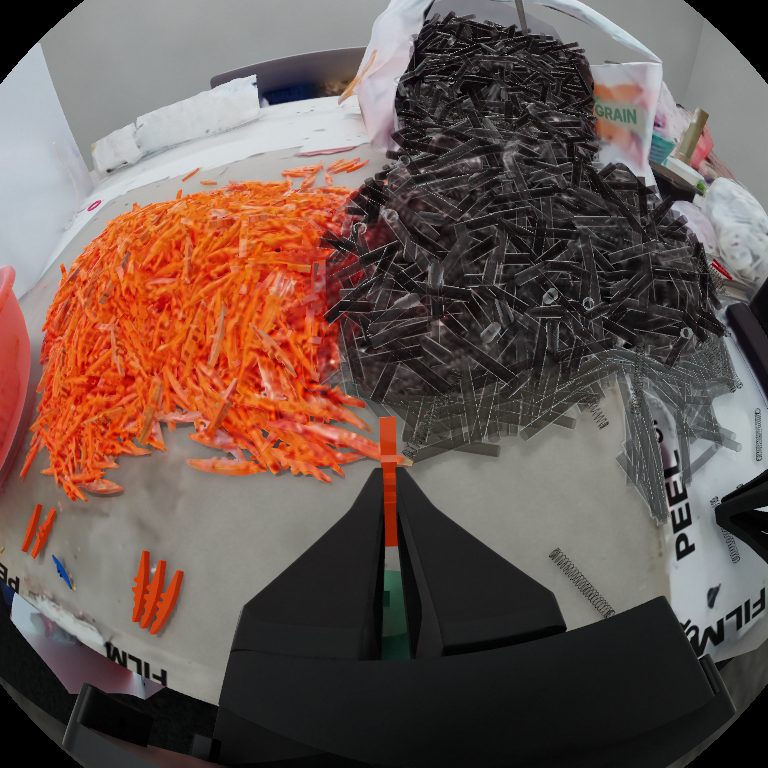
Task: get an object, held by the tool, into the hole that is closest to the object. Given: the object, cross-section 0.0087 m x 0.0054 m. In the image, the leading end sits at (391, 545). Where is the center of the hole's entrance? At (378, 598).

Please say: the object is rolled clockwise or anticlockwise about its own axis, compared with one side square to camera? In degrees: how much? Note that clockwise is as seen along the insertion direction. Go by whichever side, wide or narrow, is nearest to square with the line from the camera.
Anticlockwise, 1°
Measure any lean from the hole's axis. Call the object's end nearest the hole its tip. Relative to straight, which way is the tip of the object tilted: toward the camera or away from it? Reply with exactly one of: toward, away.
away
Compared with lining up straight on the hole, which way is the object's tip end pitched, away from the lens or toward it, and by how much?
Away from the lens, 6°
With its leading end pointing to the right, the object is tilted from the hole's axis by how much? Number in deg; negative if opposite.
0
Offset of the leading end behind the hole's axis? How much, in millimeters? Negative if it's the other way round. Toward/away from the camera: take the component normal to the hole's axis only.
4.4
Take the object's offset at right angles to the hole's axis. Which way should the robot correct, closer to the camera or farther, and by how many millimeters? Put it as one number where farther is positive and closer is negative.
-4.4 mm
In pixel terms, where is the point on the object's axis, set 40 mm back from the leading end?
(388, 441)
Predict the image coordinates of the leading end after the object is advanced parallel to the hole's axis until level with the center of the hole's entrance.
(392, 592)
